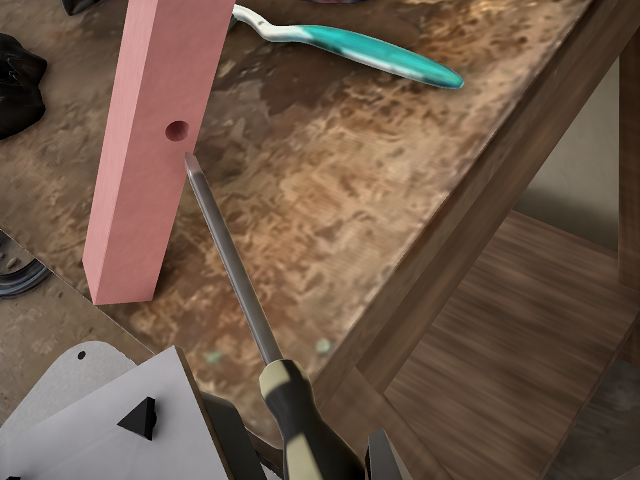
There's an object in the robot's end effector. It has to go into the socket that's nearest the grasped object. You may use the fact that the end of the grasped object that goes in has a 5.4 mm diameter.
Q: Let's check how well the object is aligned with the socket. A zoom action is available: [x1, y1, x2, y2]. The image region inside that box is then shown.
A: [130, 90, 250, 210]
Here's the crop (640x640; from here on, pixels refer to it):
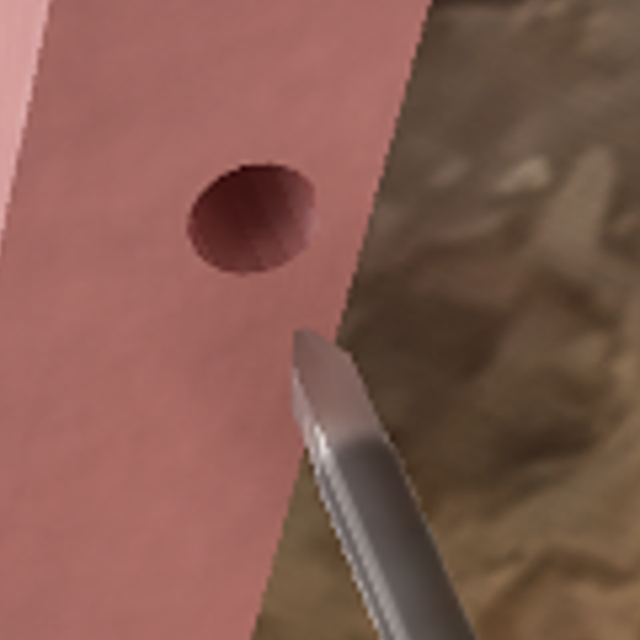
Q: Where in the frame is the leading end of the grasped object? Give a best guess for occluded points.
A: [300, 333]
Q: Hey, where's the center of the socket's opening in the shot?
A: [255, 219]
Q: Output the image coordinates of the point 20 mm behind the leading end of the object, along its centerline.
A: [385, 536]
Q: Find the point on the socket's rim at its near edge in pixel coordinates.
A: [232, 169]
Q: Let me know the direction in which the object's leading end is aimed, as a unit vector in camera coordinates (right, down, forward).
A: [-0.38, -0.71, 0.60]
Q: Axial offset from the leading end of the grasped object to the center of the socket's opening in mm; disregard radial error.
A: 8.5 mm
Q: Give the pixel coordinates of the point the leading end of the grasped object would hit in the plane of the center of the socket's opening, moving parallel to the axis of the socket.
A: [265, 256]
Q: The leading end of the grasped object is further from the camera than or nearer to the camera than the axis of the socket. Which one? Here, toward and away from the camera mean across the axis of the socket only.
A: Further
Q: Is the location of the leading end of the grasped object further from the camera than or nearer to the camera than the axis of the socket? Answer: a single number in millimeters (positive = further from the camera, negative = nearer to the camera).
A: 3.2
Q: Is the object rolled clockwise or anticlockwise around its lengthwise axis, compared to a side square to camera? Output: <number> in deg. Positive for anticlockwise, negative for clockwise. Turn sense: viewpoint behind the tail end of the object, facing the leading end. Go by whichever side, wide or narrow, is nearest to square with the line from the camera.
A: -17
